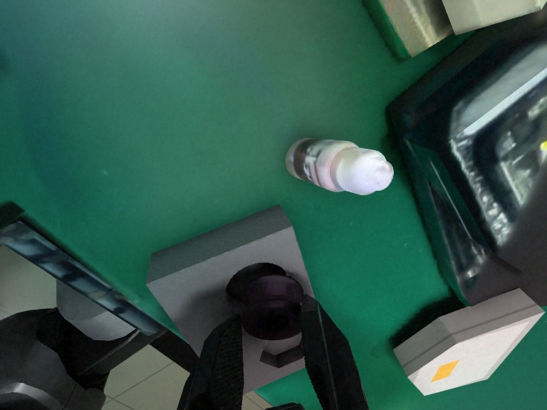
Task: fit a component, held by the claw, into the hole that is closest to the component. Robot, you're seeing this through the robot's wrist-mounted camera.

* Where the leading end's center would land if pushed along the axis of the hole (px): [270, 287]
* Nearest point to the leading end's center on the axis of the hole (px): [260, 296]
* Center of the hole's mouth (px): [258, 290]
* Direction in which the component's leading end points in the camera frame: [-0.05, -0.60, 0.80]
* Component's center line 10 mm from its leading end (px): [273, 311]
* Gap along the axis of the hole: 5.2 mm
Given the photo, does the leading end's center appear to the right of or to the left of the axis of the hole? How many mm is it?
6.5 mm right
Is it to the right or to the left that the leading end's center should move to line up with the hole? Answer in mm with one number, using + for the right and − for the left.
-6.5
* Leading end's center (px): [272, 294]
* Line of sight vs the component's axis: 54.5°
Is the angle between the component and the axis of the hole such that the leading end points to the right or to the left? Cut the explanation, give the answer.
Right
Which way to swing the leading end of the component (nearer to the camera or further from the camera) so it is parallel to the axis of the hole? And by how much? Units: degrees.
7.4° further
